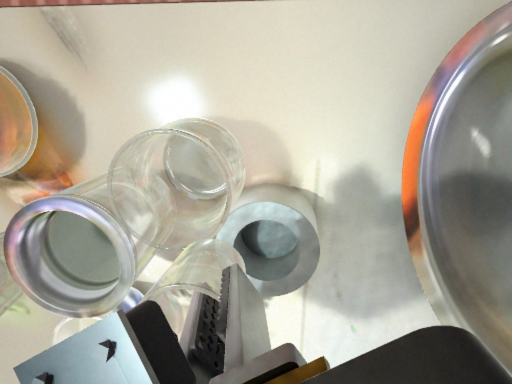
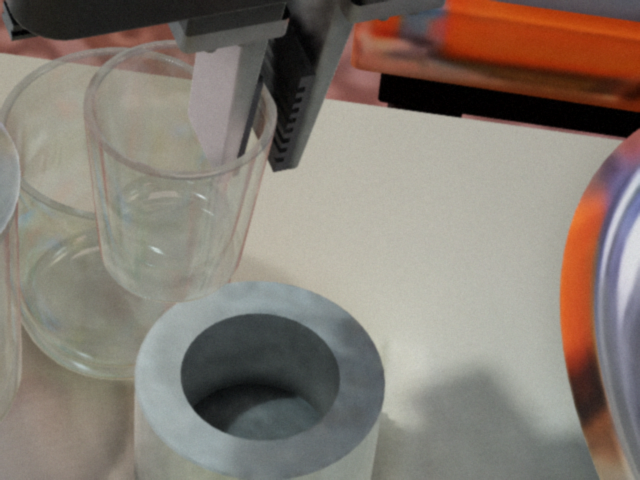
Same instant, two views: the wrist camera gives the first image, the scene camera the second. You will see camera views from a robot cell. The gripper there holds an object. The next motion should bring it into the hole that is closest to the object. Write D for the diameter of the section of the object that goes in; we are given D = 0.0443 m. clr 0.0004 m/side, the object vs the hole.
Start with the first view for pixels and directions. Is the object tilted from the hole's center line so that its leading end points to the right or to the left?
left
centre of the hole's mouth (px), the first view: [266, 251]
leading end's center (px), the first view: [212, 268]
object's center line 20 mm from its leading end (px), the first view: [204, 287]
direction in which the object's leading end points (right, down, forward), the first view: [0.07, -0.30, 0.95]
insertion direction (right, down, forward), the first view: [0.10, -0.29, 0.95]
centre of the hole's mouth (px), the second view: [260, 375]
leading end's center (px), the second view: [170, 250]
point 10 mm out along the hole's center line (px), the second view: [262, 353]
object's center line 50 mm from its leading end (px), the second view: [179, 122]
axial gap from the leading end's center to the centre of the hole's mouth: 39.2 mm
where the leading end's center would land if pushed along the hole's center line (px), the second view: [168, 340]
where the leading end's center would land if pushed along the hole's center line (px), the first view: [225, 239]
